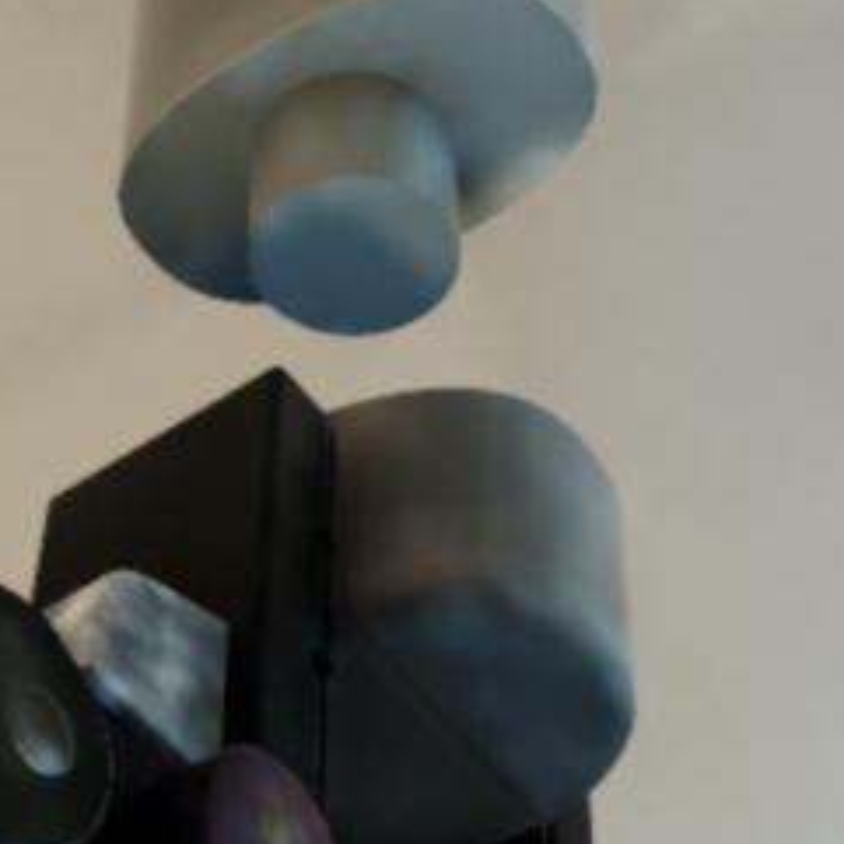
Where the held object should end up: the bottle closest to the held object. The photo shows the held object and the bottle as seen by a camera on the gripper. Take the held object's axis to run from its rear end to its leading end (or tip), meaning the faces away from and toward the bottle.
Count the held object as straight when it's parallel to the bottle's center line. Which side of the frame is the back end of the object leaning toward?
Left
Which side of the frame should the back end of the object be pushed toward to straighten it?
Right
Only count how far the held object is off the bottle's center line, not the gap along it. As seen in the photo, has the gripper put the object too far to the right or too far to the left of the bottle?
It has put it too far to the left.
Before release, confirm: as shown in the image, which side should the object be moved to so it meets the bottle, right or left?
Right
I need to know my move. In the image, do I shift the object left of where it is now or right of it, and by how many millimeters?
Right of it, 2.0 mm
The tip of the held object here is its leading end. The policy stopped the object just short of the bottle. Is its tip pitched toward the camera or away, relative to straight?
Its tip is pitched away from the camera.
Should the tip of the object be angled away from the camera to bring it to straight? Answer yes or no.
no
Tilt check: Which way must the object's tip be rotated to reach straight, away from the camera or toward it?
The tip must be rotated 8° toward the camera.
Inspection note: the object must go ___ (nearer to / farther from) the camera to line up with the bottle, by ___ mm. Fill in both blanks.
Nearer to, 1.7 mm
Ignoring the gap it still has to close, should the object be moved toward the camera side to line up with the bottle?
Yes
